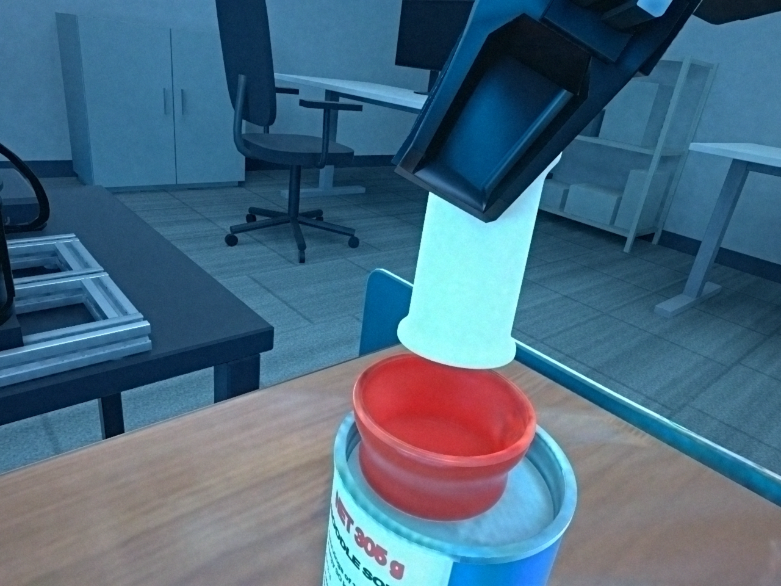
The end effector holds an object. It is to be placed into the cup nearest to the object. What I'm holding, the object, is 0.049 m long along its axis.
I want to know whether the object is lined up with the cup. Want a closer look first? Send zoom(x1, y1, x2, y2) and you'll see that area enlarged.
zoom(190, 156, 620, 586)
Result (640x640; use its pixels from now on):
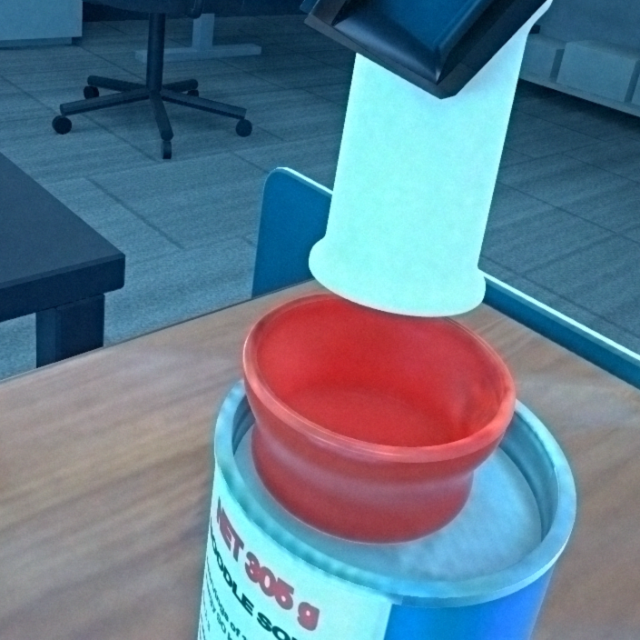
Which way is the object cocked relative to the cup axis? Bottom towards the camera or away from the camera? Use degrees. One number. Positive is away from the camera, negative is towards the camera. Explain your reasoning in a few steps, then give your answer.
If it were straight, the object would be seen about 62° from end-on
It's seen about 69° from end-on
Its top leans 69 - 62 = 7° away from the camera, so its bottom points towards the camera
Answer: -7
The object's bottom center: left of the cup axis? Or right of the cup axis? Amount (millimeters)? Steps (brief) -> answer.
Bottom at [394, 278], cup at [379, 359]
Gap along the axis ≈ 16.3 mm
Pushed straight in, it lands at [379, 359]
Its miss has a component of 0.2 px left
Scale that way ≈ 5.79 px/mm
Offset = 0.2 / 5.79 = 0.0 mm
Answer: 0.0 mm
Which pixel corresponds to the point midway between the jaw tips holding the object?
[376, 62]
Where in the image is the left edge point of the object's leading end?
[309, 260]
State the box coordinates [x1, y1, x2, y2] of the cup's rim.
[257, 296, 502, 444]
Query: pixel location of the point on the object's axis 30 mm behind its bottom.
[429, 100]
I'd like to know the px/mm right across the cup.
5.8
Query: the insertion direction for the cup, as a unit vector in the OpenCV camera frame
[-0.12, 0.91, 0.40]
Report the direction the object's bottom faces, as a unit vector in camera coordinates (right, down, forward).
[-0.14, 0.94, 0.30]
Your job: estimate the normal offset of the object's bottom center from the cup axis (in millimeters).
0.1 mm
